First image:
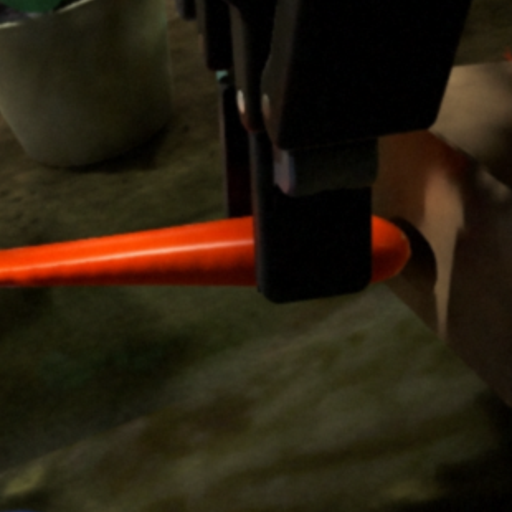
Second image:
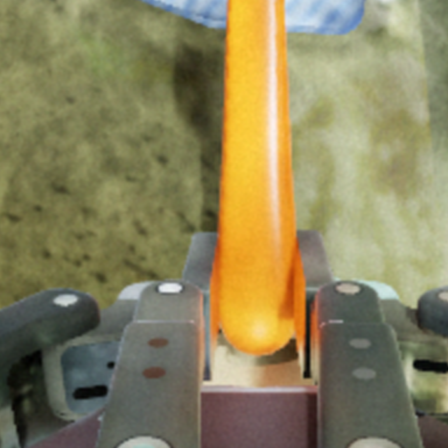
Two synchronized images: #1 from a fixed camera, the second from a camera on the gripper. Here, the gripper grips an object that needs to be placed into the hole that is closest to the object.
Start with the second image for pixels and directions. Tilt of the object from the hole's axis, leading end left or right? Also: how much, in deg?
left, 5°
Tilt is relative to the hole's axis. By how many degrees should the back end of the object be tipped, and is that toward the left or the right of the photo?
5°, toward the left.
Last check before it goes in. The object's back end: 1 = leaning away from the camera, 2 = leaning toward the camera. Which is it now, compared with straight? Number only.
2
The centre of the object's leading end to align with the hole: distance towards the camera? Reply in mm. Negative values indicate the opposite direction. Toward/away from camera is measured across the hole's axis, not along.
-3
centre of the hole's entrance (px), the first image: [410, 254]
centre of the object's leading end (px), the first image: [407, 244]
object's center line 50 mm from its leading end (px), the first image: [171, 257]
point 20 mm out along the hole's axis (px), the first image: [321, 265]
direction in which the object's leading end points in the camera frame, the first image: [1.00, -0.05, 0.08]
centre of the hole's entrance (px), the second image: [265, 351]
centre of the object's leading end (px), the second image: [259, 352]
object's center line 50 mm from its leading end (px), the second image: [252, 174]
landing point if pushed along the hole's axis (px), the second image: [260, 358]
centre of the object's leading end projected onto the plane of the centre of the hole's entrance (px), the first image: [415, 243]
